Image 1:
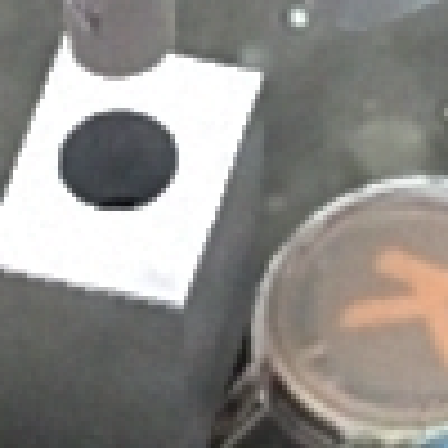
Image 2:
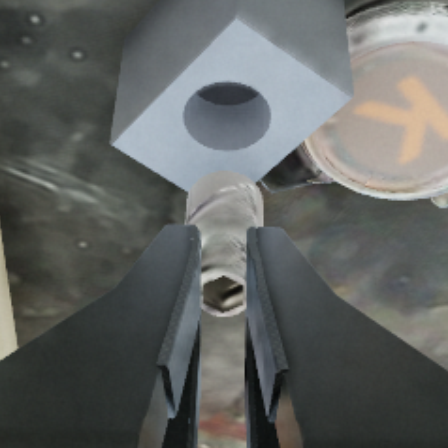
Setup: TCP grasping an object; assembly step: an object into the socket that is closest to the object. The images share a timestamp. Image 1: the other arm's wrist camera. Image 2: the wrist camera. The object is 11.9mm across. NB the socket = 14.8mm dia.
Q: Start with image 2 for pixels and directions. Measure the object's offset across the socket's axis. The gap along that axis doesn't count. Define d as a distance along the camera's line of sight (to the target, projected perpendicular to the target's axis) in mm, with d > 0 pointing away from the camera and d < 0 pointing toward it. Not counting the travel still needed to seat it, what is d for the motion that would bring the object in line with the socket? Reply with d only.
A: -3.0

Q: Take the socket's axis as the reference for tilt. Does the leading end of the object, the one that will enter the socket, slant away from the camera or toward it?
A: away

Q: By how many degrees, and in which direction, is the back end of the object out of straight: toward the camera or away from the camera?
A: 10°, toward the camera
